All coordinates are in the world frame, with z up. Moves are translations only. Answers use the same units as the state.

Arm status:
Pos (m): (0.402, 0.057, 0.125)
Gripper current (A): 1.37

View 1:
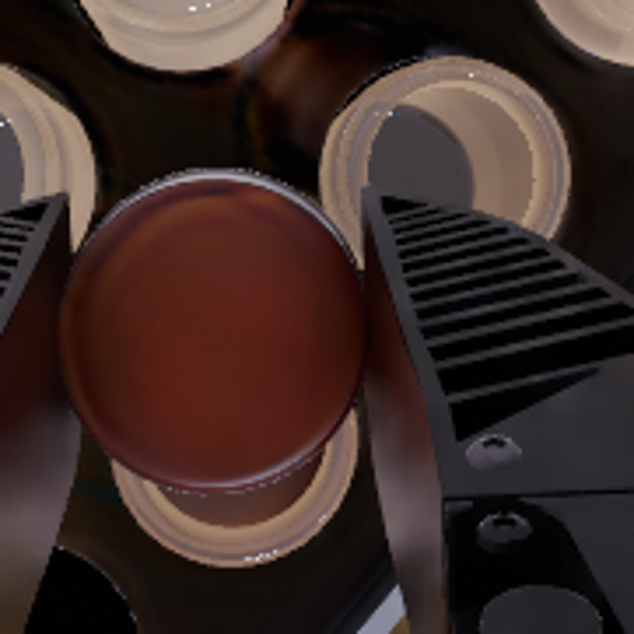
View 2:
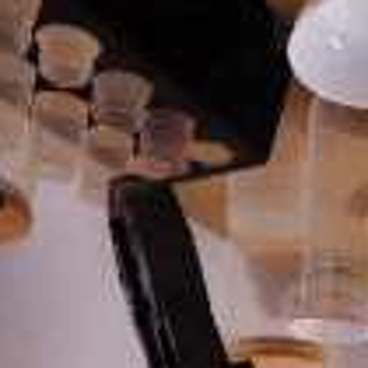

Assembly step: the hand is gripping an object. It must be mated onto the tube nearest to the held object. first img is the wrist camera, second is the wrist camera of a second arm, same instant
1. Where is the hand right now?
(0.402, 0.057, 0.125)
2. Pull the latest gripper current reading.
1.37 A
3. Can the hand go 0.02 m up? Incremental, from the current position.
(0.000, 0.000, 0.020)
